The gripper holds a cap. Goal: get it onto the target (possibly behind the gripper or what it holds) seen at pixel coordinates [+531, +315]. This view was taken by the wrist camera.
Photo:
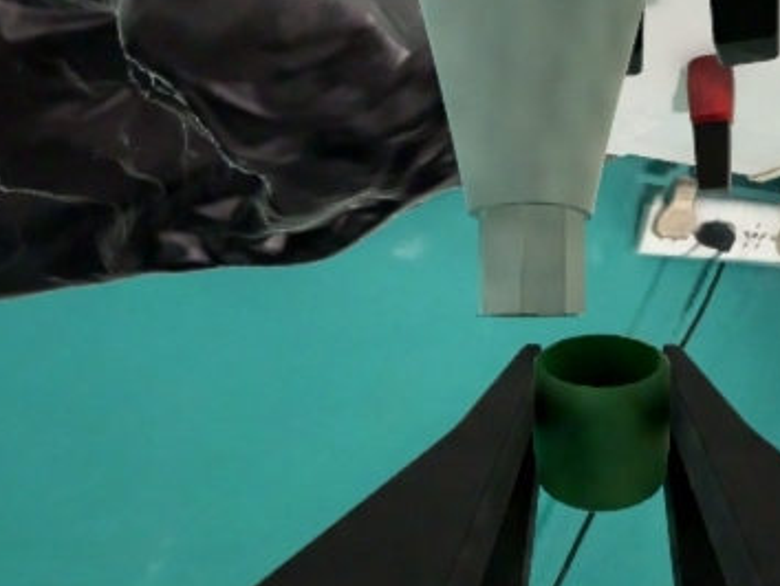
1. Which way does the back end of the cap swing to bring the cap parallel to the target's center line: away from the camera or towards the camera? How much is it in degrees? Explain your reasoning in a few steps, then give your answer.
If it were straight, the cap would be seen about 91° from end-on
It's seen about 116° from end-on
Its back end leans 116 - 91 = 25° away from the camera, so its leading end points towards the camera
So: 25° towards
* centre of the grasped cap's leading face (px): (601, 358)
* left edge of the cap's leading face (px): (531, 360)
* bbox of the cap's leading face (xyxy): [531, 330, 671, 392]
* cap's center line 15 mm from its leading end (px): (601, 438)
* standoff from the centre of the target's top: 7.2 mm
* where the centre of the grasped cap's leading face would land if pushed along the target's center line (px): (600, 314)
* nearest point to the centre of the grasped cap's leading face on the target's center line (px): (530, 359)
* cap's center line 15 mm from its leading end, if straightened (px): (602, 452)
